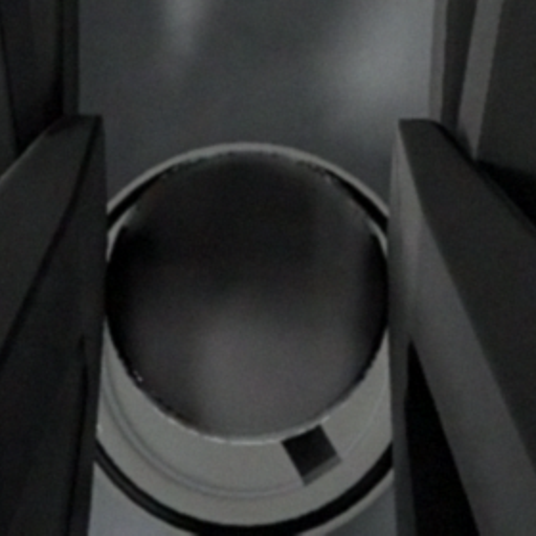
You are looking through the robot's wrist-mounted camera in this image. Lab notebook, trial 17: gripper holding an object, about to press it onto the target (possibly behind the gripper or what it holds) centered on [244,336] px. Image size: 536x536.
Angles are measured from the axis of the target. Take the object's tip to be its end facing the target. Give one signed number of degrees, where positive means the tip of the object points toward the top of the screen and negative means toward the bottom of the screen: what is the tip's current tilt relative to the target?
-5
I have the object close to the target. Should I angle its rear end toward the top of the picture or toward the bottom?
Bottom
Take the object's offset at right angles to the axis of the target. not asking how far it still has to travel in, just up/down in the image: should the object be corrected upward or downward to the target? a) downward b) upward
a
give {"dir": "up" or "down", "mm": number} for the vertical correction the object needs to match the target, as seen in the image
{"dir": "down", "mm": 3}
